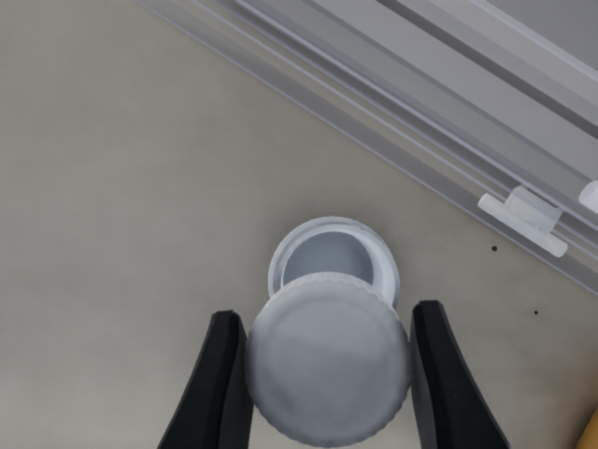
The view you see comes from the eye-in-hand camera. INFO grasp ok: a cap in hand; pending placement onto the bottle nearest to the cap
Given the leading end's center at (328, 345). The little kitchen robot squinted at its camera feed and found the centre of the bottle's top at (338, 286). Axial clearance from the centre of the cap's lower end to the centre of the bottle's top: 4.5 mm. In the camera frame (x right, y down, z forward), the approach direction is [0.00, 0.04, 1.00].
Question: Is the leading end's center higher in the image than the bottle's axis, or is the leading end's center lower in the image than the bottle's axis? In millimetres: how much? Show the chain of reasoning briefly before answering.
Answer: Leading end at (328, 345), bottle at (338, 286)
Gap along the axis ≈ 4.5 mm
Pushed straight on, it lands at (327, 342)
Its miss has a component of 56.8 px down in the image
Scale that way ≈ 4.09 px/mm
Offset = 56.8 / 4.09 = 13.9 mm
So: Lower, 13.9 mm

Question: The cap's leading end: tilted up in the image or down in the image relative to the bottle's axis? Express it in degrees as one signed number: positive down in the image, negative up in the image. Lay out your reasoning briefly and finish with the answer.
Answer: Leading end at (328, 345)
10 mm back along its center line: (327, 356)
If it were straight, that would be at (330, 353)
The difference has a component of 3.2 px down in the image
At about 4.55 px/mm, that's 3.2 / 4.55 = 0.7 mm
Its tail end leans asin(0.7 / 10) = 4° that way, so its leading end points up in the image
So: -4

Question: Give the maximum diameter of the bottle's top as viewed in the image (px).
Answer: 126 px

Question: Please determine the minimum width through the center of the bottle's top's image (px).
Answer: 124 px

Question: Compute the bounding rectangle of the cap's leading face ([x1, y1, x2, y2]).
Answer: [254, 271, 403, 419]

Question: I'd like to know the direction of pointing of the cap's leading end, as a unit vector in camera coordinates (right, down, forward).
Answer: [0.07, -0.03, 1.00]

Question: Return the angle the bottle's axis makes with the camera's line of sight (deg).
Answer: 5 deg

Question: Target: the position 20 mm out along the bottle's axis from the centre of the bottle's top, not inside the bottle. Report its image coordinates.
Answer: (344, 292)
